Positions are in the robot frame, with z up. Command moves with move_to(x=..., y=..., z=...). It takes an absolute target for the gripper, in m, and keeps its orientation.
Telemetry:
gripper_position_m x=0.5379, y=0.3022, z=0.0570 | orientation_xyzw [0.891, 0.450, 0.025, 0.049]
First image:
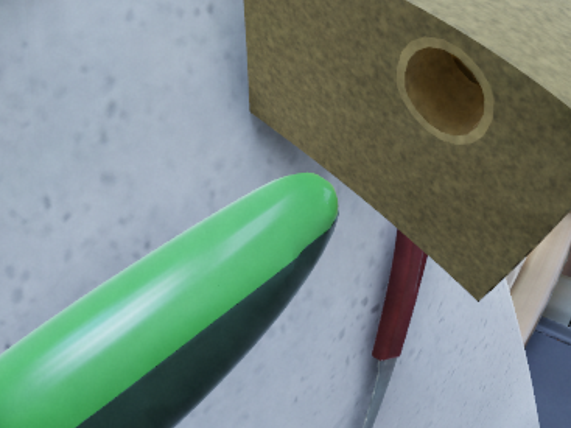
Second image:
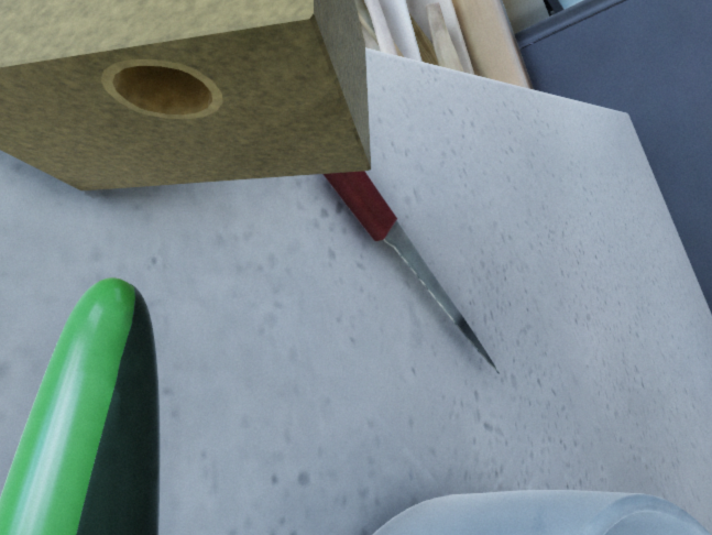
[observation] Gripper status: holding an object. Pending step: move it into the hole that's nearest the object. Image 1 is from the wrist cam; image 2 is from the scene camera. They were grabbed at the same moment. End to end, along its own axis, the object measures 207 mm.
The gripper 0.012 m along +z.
move_to(x=0.5379, y=0.3022, z=0.0690)
